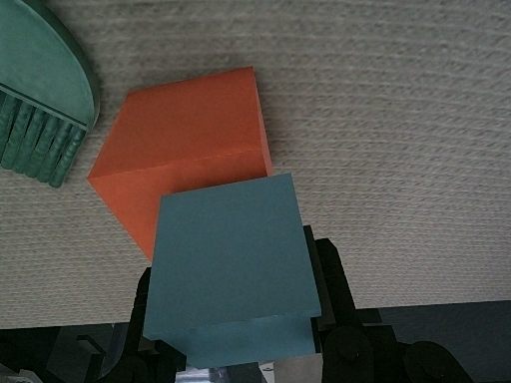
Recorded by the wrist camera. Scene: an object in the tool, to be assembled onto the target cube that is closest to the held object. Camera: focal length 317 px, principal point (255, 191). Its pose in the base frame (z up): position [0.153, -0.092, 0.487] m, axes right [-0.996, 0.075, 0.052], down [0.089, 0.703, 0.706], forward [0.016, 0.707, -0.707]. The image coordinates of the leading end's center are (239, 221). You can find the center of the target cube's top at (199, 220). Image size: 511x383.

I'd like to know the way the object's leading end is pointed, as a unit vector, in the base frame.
[0.03, -0.09, -1.00]
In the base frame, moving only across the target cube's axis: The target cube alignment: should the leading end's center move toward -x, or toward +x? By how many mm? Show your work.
Move to the right ≈ -17.6 mm, along [-0.98, 0.18, 0.00]
Move away from the viewer ≈ 7.3 mm, along [0.18, 0.98, 0.00]
x: -17.6 × -0.98 + 7.3 × 0.18 = 18.6 mm
Final answer: +x, 18.6 mm
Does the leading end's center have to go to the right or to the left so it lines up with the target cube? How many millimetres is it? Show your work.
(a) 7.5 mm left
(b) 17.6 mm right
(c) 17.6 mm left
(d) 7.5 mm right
Leading end at (239, 221), target cube at (199, 220)
Gap along the axis ≈ 5.7 mm
Pushed straight on, it lands at (238, 211)
Its miss has a component of 39.3 px to the right
Scale that way ≈ 2.23 px/mm
Offset = 39.3 / 2.23 = 17.6 mm
Final answer: c
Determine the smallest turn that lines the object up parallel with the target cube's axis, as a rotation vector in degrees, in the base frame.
[5, 2, 0]
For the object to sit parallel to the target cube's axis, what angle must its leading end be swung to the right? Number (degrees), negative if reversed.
2
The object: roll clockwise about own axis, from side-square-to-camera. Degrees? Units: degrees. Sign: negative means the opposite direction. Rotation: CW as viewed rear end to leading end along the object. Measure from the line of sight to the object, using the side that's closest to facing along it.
-10
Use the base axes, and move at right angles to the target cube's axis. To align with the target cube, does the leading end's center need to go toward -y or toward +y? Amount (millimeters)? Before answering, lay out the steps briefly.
Move to the right ≈ -17.6 mm, along [-0.98, 0.18, 0.00]
Move away from the viewer ≈ 7.3 mm, along [0.18, 0.98, 0.00]
y: -17.6 × 0.18 + 7.3 × 0.98 = 4.0 mm
Final answer: +y, 4.0 mm
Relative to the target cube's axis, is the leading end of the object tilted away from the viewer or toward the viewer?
toward
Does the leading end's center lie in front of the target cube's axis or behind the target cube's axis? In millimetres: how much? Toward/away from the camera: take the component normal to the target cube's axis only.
in front, 7.3 mm
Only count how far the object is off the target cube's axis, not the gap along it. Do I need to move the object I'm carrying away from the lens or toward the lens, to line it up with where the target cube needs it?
I need to move it away from the lens.
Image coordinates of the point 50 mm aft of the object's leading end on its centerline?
(246, 345)
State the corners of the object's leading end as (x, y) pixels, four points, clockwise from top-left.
(160, 195), (290, 171), (300, 241), (200, 257)
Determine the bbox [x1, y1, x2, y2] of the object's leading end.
[160, 171, 300, 257]
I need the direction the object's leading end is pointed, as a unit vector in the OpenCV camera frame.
[-0.09, -0.76, 0.64]
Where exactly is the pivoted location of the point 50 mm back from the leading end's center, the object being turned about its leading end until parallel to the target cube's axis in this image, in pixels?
(241, 341)
